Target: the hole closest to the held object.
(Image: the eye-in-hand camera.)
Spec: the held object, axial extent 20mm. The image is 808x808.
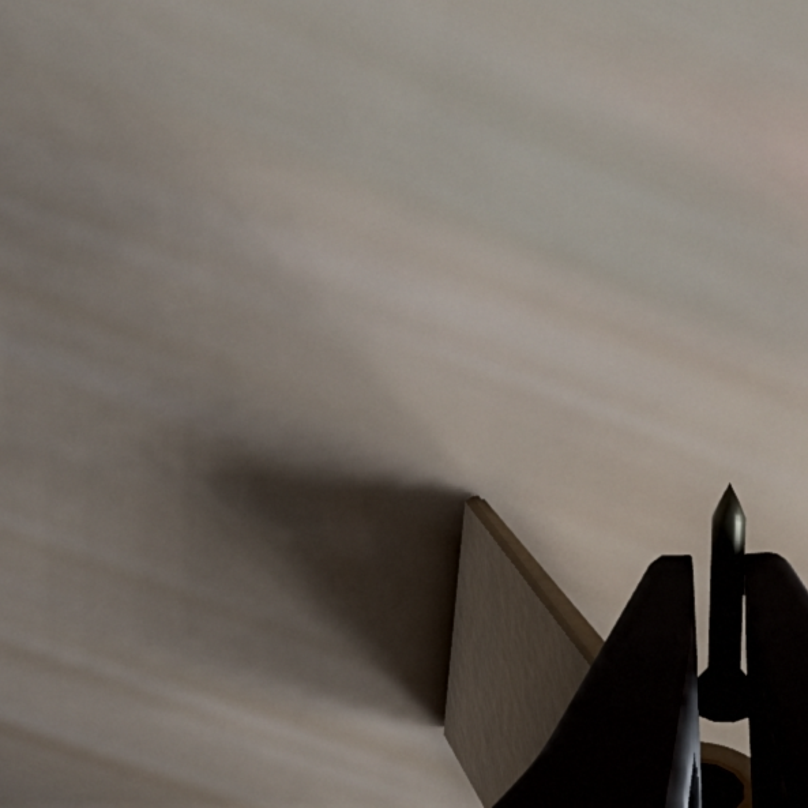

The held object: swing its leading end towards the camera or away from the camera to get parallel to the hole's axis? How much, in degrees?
1 deg towards
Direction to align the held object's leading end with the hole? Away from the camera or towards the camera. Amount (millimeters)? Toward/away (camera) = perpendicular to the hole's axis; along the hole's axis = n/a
2 mm away
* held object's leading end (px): (723, 701)
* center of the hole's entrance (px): (707, 787)
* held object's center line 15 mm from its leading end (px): (728, 539)
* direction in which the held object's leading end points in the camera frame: [-0.01, 0.95, 0.30]
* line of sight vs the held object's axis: 55 deg
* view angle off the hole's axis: 53 deg
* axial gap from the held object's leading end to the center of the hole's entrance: 10 mm
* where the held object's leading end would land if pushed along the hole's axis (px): (706, 800)
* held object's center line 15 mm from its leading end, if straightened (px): (749, 540)
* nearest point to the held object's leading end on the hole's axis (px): (723, 688)
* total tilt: 7 deg
